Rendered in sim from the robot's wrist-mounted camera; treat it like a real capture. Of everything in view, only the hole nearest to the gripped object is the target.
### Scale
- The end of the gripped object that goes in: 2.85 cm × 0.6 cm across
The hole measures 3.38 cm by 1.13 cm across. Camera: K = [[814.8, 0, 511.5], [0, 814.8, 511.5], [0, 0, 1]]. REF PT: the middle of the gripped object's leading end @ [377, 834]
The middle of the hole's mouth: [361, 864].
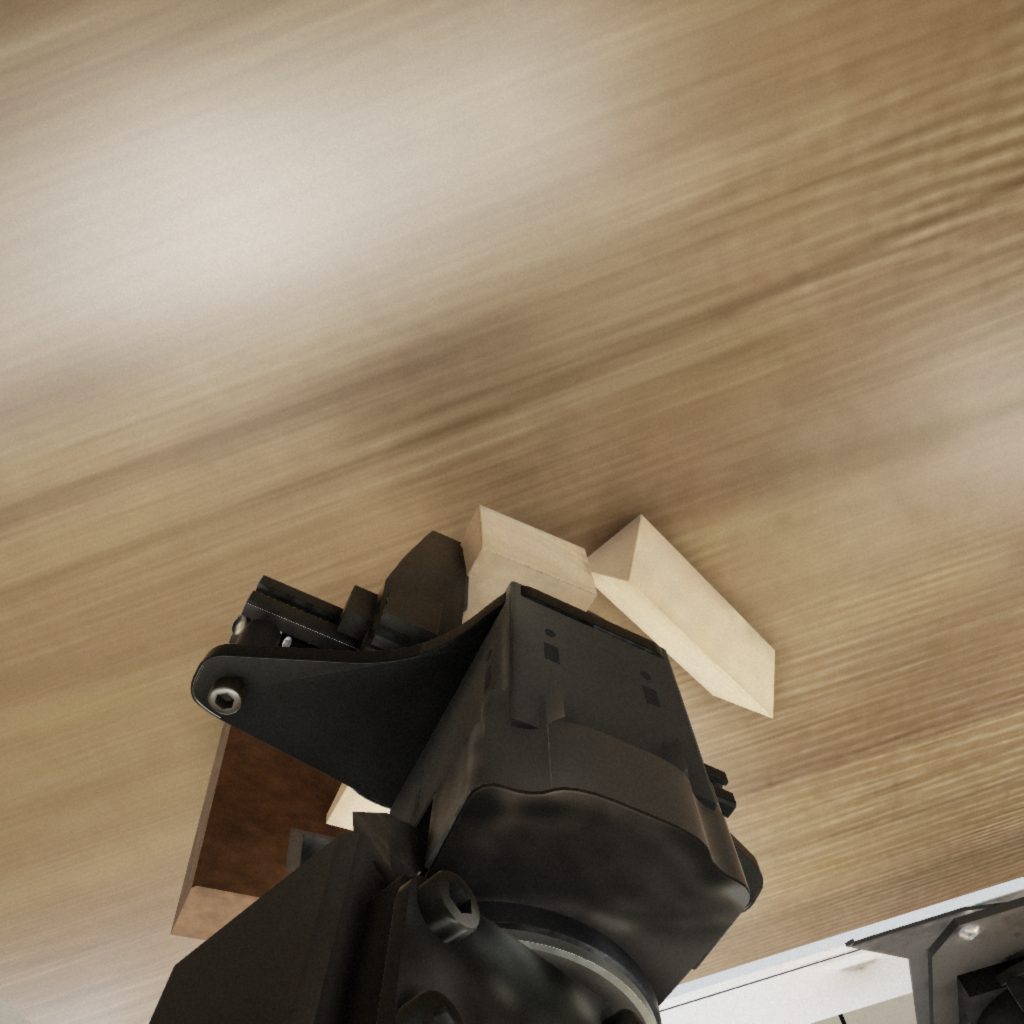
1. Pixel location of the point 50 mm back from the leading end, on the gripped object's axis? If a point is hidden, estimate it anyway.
[459, 688]

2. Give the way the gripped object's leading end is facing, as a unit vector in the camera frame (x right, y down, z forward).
[-0.45, 0.83, 0.33]

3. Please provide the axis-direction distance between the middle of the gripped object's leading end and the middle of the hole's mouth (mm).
15.1 mm

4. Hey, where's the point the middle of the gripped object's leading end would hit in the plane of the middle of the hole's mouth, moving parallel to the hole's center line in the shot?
[356, 871]

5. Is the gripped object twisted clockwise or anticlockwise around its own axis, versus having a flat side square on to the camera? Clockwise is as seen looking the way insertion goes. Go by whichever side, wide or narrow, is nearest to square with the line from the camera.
Anticlockwise

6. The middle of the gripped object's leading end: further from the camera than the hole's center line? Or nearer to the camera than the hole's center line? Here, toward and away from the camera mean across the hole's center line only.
Nearer

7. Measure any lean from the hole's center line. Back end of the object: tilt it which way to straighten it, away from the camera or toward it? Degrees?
Toward the camera, 3°

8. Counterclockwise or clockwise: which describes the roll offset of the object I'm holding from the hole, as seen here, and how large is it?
Clockwise, 3°.

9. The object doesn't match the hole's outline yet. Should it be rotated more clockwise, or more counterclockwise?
It should be rotated more counterclockwise.
